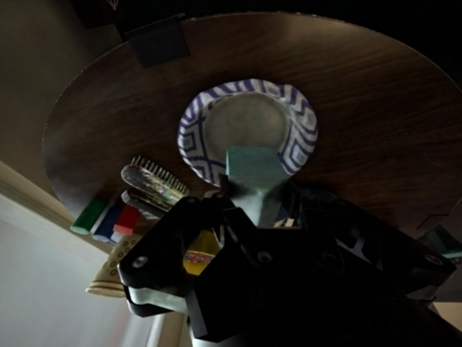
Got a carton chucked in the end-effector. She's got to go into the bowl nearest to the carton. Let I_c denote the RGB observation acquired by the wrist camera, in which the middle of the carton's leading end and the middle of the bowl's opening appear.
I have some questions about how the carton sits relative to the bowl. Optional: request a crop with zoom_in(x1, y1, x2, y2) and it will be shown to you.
zoom_in(70, 40, 320, 290)
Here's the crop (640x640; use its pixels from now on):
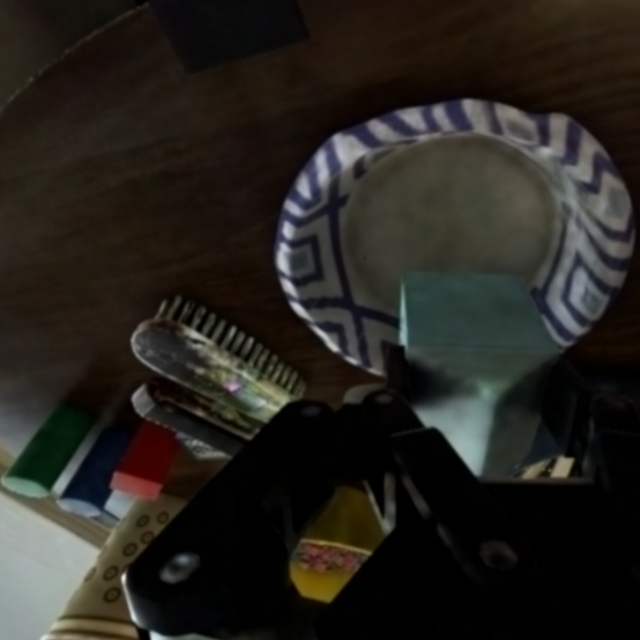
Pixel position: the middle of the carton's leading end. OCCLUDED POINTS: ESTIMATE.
(455, 322)
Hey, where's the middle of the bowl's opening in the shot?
(449, 281)
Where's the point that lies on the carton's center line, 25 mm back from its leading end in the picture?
(462, 356)
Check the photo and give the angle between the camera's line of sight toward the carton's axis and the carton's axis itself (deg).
35
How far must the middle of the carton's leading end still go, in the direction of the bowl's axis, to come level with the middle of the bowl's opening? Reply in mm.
6.1 mm
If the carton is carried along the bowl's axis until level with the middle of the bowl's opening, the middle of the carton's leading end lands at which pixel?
(455, 313)
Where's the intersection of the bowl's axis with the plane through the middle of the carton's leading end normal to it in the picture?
(449, 290)
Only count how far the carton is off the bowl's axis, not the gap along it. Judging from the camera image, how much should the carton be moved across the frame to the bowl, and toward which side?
2.5 mm toward the left
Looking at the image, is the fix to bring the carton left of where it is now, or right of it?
The fix is to bring it left.
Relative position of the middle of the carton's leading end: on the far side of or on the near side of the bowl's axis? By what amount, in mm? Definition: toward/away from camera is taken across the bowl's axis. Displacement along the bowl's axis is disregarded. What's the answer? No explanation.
18.4 mm to the far side
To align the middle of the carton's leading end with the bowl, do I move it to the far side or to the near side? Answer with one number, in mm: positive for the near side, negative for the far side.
+18.4
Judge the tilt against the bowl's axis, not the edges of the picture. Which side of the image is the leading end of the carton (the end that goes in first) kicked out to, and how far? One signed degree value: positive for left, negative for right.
6°
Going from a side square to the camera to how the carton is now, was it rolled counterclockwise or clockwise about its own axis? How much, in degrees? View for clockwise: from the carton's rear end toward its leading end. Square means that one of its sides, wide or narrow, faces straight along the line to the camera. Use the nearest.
15° clockwise
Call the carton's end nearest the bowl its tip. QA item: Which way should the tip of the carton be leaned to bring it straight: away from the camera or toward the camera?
The tip should be leaned 8° toward the camera.
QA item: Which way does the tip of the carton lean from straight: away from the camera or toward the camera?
The tip leans 8° away from the camera.
